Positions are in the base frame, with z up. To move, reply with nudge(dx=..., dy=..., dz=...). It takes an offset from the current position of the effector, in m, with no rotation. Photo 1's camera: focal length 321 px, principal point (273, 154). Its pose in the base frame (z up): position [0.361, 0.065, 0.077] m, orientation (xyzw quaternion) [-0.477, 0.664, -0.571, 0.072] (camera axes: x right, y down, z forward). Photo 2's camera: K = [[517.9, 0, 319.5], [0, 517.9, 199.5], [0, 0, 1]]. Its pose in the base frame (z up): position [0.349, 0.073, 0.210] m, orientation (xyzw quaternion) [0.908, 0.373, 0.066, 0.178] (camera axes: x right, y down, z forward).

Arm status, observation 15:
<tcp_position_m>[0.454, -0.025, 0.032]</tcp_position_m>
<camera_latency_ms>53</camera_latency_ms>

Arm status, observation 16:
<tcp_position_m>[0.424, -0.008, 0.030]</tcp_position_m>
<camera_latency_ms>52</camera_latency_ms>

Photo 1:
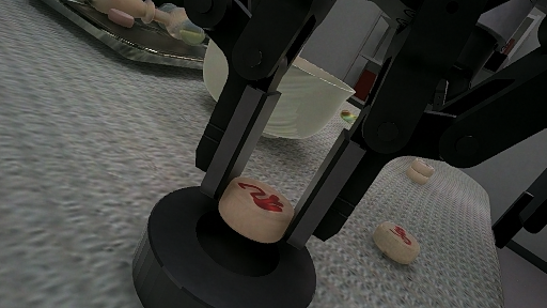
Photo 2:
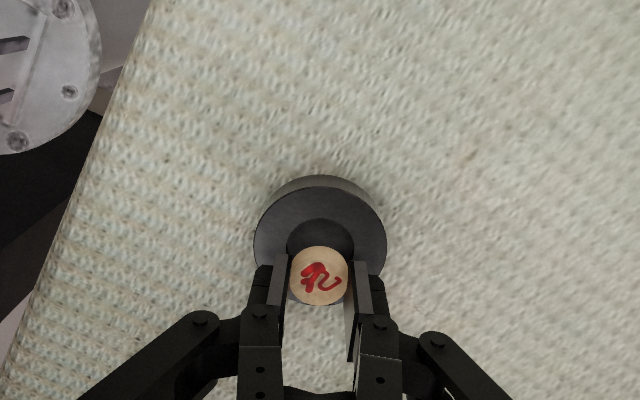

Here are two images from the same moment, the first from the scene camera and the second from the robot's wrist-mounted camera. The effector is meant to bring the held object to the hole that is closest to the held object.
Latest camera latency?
52 ms
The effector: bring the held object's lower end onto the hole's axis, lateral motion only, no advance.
nudge(dx=-0.005, dy=0.005, dz=0.000)
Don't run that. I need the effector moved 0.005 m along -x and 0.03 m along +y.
nudge(dx=-0.005, dy=0.030, dz=0.000)
